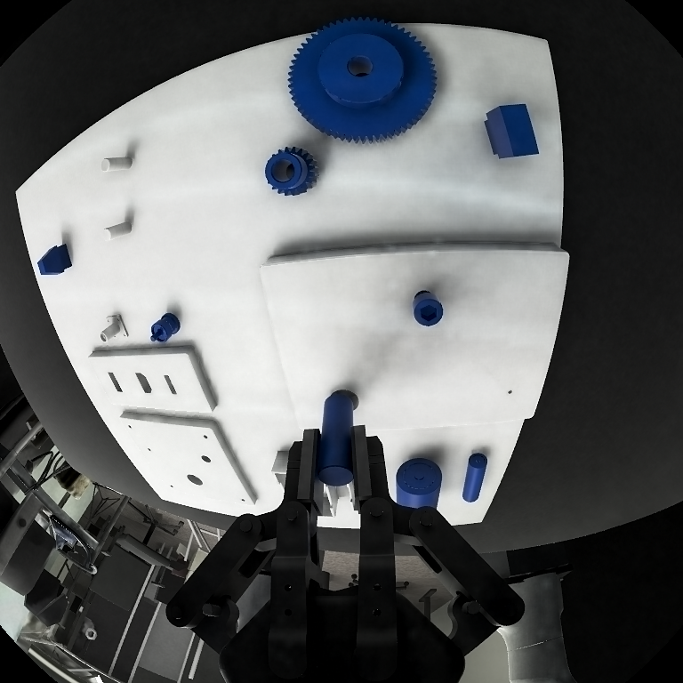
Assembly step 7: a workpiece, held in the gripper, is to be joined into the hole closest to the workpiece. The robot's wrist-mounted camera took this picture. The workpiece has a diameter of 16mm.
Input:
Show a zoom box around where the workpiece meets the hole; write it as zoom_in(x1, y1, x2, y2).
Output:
zoom_in(270, 350, 410, 490)
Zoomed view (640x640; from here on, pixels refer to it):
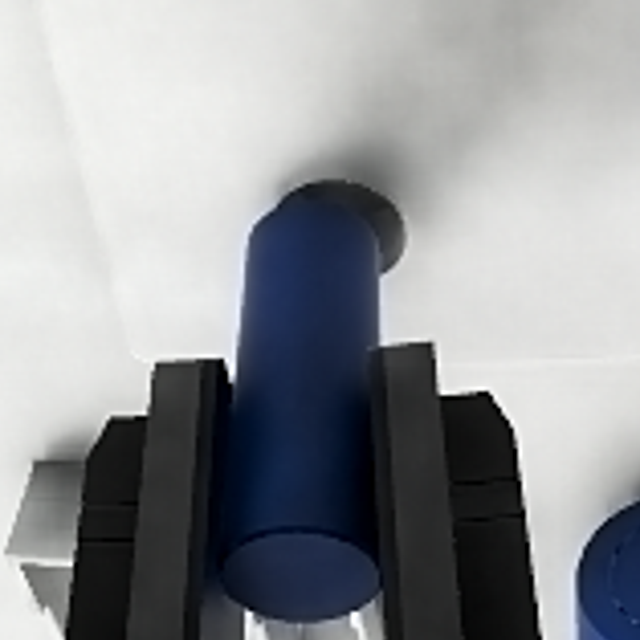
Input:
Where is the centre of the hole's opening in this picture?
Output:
(338, 234)
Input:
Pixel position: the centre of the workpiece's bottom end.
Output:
(313, 249)
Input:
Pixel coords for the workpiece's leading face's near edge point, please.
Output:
(321, 198)
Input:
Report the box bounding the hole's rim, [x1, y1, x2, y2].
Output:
[270, 181, 406, 284]
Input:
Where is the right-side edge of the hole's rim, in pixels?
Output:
(406, 245)
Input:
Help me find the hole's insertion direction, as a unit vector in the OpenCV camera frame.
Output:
[0.11, -0.49, 0.86]
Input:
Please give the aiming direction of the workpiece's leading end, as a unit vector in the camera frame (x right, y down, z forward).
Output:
[0.02, -0.48, 0.87]
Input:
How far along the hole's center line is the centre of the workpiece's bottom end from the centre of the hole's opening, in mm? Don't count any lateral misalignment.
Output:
4 mm
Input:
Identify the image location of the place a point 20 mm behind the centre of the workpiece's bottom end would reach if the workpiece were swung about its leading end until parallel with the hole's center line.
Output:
(291, 367)
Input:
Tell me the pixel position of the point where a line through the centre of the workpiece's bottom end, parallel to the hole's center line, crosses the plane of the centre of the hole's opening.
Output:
(316, 228)
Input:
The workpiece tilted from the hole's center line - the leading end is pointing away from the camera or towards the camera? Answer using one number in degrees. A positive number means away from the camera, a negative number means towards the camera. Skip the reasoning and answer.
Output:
+1
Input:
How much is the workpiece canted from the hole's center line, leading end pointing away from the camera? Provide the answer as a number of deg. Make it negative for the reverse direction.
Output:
+1
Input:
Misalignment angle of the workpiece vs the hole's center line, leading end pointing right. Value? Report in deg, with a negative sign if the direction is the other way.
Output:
-5
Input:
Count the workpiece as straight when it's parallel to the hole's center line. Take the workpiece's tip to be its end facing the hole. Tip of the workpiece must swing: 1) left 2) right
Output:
2
